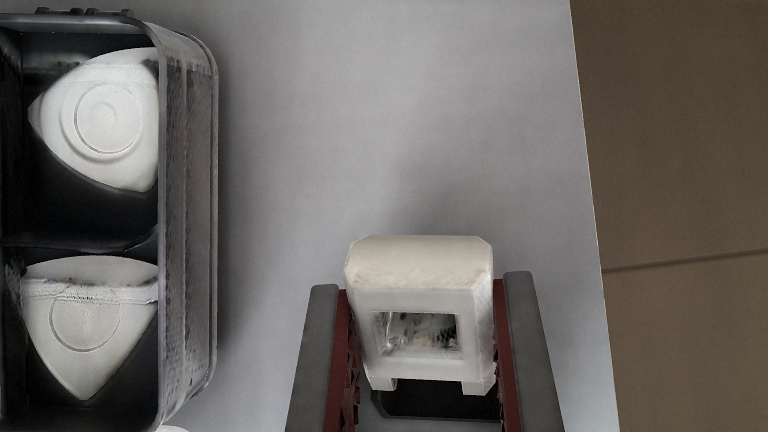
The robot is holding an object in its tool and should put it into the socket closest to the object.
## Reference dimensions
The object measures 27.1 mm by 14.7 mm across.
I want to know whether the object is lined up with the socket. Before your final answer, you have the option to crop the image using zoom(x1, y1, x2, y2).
zoom(250, 130, 550, 430)
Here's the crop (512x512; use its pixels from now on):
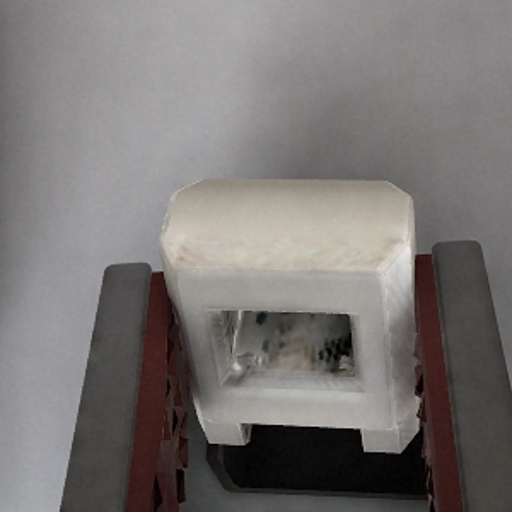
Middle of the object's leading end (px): (310, 418)
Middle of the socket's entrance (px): (332, 441)
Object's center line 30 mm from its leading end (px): (285, 242)
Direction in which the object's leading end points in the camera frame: [0.13, 0.77, 0.63]
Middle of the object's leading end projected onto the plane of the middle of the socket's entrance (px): (310, 442)
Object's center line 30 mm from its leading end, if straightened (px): (317, 226)

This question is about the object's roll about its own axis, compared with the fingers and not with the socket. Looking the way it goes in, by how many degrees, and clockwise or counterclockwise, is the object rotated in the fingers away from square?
It's rotated 7° clockwise away from square.

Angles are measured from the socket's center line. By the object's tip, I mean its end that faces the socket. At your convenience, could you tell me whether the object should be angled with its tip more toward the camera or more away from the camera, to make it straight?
Toward

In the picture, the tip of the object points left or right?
right

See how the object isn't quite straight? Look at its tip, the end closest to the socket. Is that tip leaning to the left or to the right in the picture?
Right

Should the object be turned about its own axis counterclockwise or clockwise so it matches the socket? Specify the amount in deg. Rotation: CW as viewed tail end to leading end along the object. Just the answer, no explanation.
Counterclockwise, 6°

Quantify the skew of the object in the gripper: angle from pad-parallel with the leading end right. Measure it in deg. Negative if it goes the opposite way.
0

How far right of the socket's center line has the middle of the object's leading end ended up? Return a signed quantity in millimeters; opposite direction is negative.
-3
